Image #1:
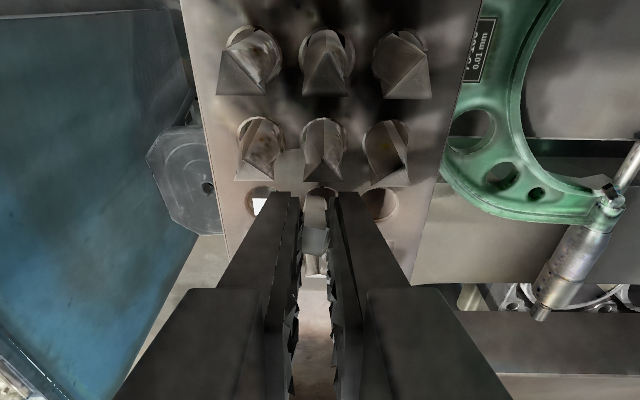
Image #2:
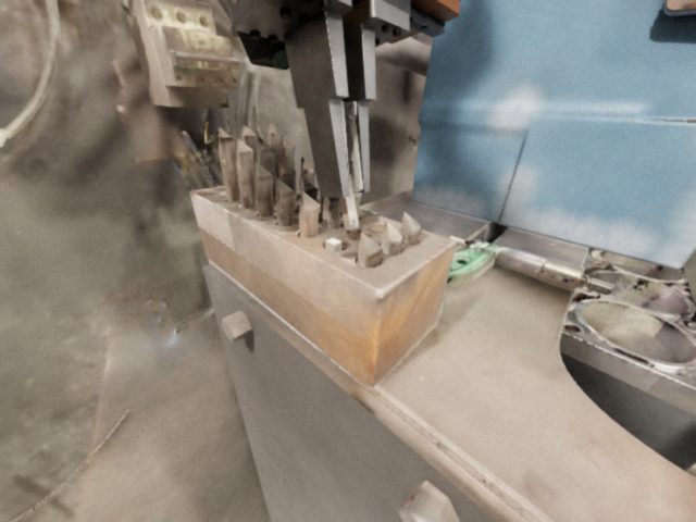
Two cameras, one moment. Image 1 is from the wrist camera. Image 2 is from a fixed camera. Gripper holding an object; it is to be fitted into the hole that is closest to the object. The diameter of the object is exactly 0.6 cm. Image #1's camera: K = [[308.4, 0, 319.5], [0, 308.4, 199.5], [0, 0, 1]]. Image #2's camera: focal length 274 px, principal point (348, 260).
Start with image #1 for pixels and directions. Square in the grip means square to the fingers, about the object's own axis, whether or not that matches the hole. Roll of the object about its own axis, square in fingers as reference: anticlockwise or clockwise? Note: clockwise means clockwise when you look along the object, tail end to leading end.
clockwise
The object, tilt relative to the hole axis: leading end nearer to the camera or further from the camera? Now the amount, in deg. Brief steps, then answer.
Leading end at (314, 205)
20 mm back along its center line: (314, 230)
If it were straight, that would be at (312, 252)
The difference has a component of 19.5 px nearer to the camera
At about 3.3 px/mm, that's 19.5 / 3.3 = 5.9 mm
Its tail end leans asin(5.9 / 20) = 17° that way, so its leading end points further from the camera
Answer: 17 degrees further
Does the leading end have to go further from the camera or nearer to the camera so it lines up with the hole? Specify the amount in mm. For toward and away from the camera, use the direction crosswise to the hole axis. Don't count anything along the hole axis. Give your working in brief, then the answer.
Image #1: leading end at (314, 205), hole at (321, 205)
Image #2: leading end at (352, 228), hole at (358, 235)
Let g be the gap along the axis, d the offset away from image #1's camera, and s the offset to the right in image #1
s ≈ -2.1 mm
In image #1 it looks 0.0 mm out along the axis: 0.56 g + 0.83 d + 0.02 s = 0.0
In image #2 it looks 3.2 mm out along the axis: 0.92 g - 0.26 d + 0.31 s = 3.2
Solving: g = 3.5 mm, d = -2.3 mm
Answer: 2.3 mm further
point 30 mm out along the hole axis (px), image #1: (321, 280)
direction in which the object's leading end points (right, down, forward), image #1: [-0.02, -0.27, 0.96]
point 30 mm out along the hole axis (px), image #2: (361, 176)
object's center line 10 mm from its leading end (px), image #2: (349, 209)
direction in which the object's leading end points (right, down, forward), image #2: [0.18, 0.94, 0.28]
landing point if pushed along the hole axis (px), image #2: (352, 235)
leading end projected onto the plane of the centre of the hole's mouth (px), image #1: (314, 198)
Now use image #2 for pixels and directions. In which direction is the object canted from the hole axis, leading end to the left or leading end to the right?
right
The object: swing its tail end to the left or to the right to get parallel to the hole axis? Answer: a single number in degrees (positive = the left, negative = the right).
-12
